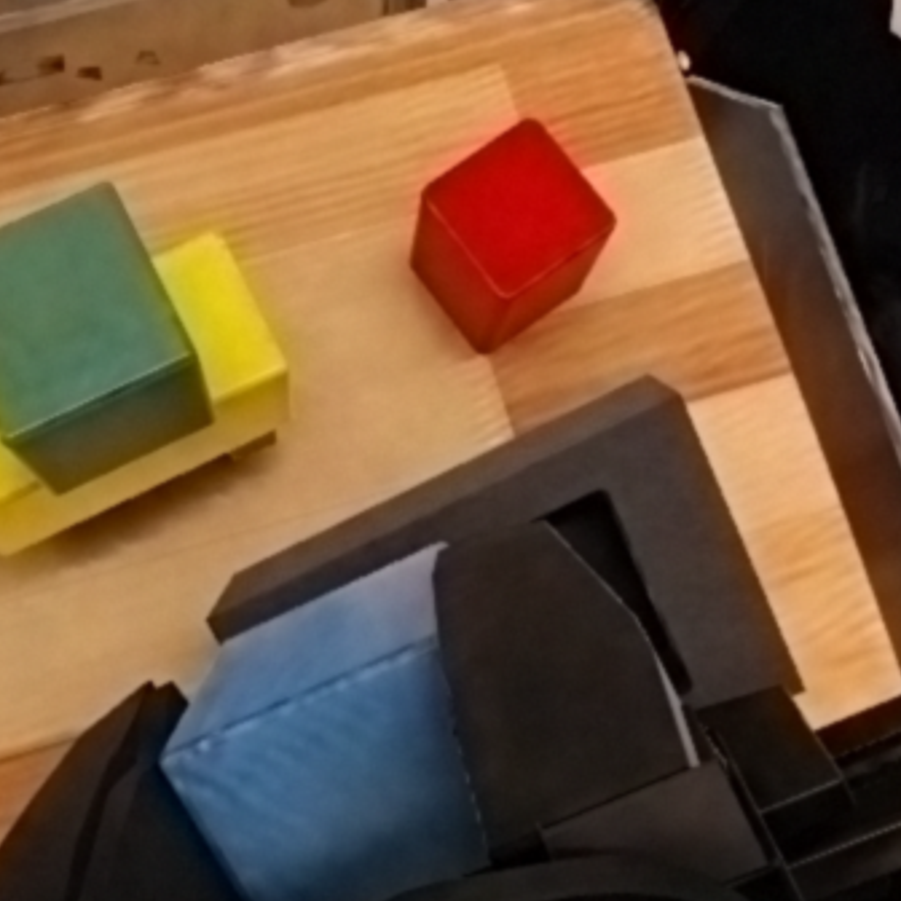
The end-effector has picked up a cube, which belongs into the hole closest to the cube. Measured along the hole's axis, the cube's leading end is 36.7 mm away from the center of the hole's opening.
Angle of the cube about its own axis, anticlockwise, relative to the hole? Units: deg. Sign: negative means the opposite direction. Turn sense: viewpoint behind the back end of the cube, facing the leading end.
-1
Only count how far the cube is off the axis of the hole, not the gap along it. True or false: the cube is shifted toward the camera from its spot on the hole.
True
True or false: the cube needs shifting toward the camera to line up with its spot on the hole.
False
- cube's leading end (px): x=386, y=695
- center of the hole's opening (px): x=541, y=638
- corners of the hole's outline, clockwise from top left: x=385, y=588, x=605, y=486, x=697, y=689, x=484, y=777
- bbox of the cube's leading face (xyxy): [219, 536, 552, 838]
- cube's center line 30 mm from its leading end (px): x=366, y=830
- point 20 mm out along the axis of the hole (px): x=555, y=691
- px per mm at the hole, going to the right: 6.8
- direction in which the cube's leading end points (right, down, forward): [0.09, -0.33, 0.94]
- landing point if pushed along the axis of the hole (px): x=398, y=598
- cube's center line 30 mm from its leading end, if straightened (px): x=371, y=825
